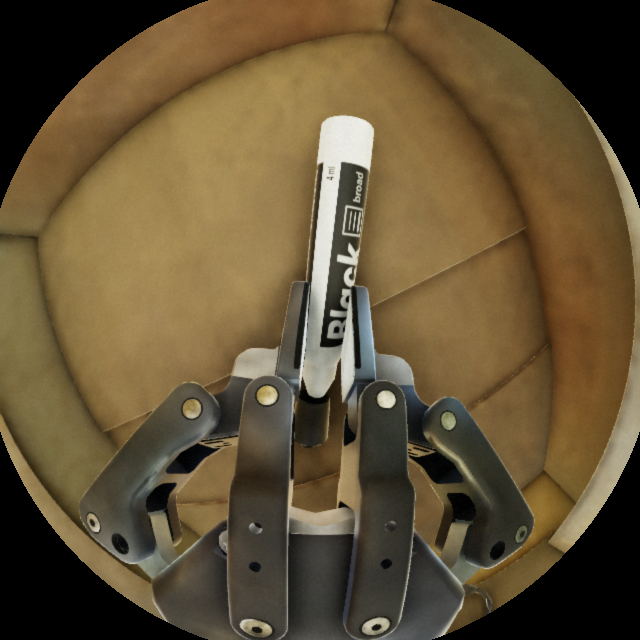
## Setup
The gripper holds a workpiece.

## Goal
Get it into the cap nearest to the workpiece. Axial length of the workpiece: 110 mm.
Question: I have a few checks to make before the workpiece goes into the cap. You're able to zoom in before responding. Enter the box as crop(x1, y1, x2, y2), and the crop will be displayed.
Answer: crop(240, 280, 380, 420)
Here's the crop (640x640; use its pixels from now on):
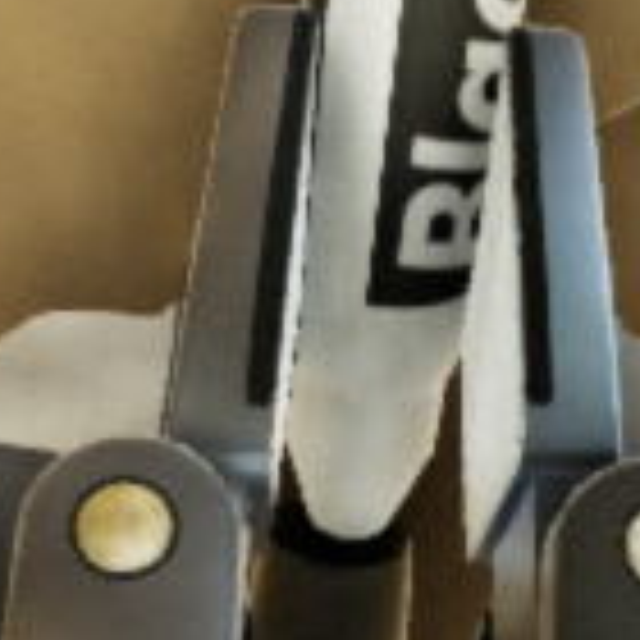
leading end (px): (349, 512)
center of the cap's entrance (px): (337, 533)
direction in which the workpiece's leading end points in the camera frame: [-0.10, 0.92, 0.38]
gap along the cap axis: 2.7 mm
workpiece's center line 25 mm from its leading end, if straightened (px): (381, 272)
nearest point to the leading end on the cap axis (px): (340, 509)
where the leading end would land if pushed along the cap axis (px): (345, 536)

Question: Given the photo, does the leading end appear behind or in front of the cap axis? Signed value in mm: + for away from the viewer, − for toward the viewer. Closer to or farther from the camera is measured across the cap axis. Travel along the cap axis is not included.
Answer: -0.3

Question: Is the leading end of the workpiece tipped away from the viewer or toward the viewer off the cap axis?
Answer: away

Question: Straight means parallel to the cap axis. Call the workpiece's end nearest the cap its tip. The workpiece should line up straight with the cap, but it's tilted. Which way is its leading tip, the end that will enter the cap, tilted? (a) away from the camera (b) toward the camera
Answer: a
